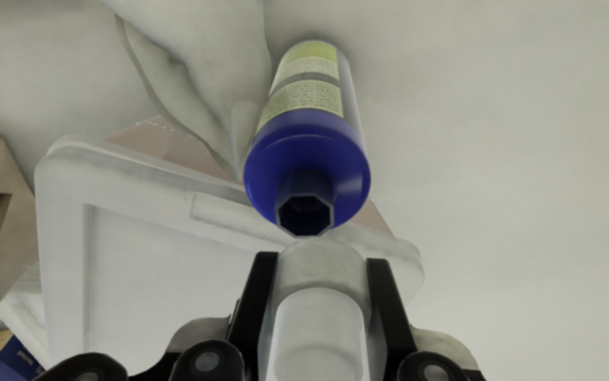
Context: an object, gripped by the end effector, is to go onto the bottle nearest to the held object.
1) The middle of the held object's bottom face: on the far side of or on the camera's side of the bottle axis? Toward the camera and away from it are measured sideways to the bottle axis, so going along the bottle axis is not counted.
Far side
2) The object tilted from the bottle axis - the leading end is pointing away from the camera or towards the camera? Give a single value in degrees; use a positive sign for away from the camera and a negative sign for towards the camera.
7
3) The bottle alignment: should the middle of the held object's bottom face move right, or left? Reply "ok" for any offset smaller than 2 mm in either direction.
Left
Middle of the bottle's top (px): [304, 216]
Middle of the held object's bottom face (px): [320, 274]
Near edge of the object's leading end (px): [322, 236]
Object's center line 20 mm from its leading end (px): [319, 329]
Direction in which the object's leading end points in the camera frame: [0.06, -0.47, 0.88]
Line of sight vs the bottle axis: 40°
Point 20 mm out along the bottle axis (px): [302, 258]
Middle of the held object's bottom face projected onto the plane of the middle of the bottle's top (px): [320, 221]
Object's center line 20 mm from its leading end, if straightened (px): [320, 336]
